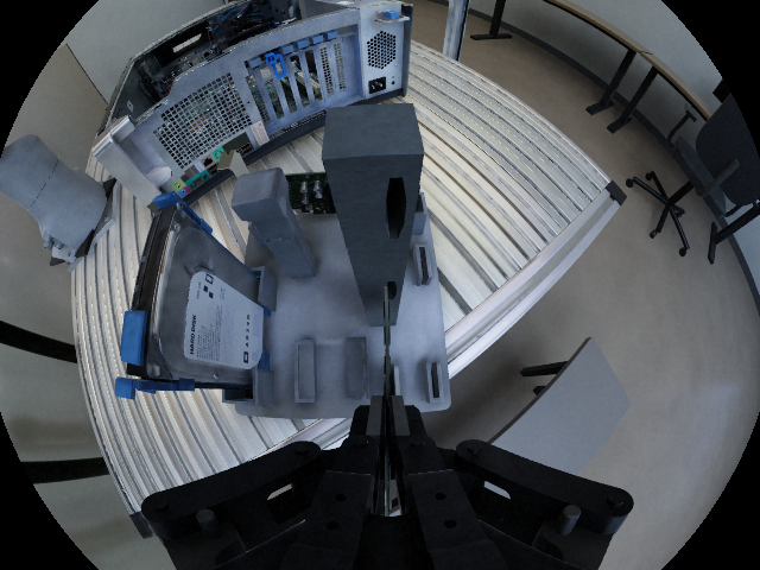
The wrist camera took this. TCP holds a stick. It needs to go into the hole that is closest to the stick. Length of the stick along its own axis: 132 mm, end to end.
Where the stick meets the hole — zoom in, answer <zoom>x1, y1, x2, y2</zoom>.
<zoom>280, 240, 550, 510</zoom>
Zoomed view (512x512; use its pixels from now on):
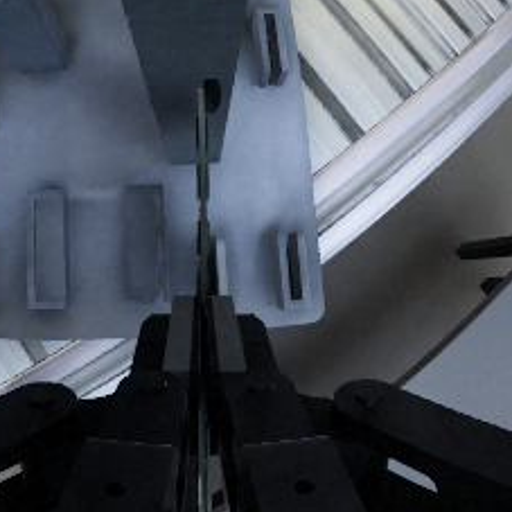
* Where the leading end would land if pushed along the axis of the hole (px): (200,90)
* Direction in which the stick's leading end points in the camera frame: [0.00, -0.95, 0.30]
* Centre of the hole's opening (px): (211,98)
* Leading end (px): (200,103)

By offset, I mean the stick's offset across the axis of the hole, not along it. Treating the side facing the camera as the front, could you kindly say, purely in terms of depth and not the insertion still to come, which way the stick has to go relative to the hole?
Toward the back
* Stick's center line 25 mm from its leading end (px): (201,191)
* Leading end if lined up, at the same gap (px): (211,110)

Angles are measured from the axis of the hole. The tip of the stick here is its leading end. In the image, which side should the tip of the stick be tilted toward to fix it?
Left

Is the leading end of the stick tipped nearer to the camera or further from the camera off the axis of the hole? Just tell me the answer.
Nearer
